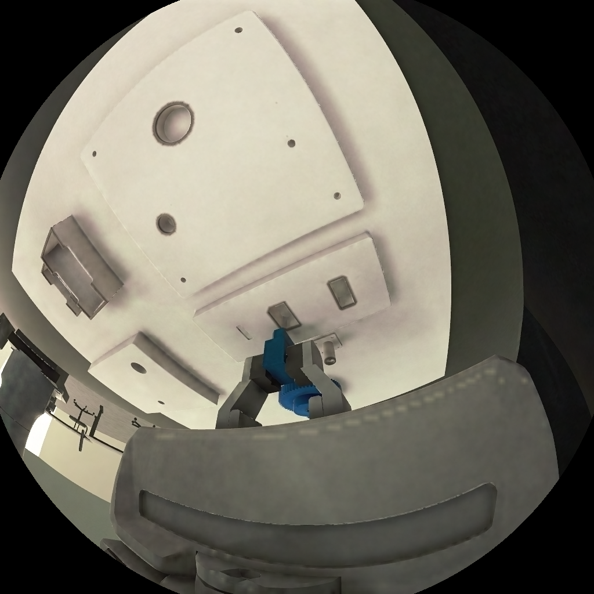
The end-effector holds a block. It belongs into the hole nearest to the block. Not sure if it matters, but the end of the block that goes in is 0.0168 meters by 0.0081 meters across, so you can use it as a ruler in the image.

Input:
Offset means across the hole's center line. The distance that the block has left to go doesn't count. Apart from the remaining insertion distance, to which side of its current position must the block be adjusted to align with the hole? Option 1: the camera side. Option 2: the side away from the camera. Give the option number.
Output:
1
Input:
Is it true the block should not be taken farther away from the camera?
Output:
Yes
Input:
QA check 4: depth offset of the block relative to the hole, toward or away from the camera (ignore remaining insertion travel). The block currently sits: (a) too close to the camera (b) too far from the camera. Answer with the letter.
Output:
b
